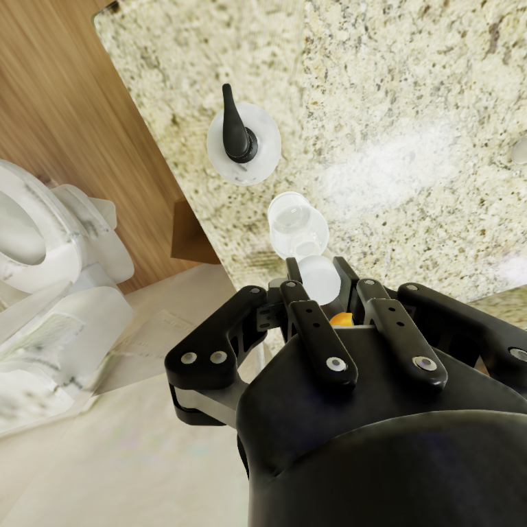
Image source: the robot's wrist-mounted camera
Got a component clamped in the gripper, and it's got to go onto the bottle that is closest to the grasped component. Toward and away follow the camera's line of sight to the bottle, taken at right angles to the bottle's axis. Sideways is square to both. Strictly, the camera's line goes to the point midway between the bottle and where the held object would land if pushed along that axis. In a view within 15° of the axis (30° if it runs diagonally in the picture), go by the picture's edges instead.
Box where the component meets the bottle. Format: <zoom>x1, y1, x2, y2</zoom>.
<zoom>260, 210, 360, 310</zoom>
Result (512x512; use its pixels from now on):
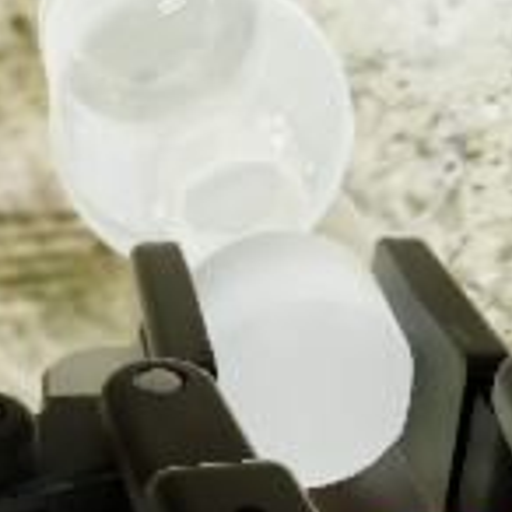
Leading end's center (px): (274, 325)
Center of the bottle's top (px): (241, 216)
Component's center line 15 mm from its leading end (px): (296, 385)
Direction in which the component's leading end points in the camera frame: [0.00, -0.46, 0.89]
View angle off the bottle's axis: 24°
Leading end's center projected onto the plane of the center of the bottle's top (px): (225, 215)
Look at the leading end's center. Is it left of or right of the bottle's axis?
Left
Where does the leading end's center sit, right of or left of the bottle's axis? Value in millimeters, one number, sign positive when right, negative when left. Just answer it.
-2.1
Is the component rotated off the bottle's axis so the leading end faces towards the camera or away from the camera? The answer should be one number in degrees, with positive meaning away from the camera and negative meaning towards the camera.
-3
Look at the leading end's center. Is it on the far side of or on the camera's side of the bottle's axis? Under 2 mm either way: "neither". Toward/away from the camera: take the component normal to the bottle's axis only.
neither
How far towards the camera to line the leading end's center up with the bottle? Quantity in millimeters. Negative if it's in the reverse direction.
-1.4
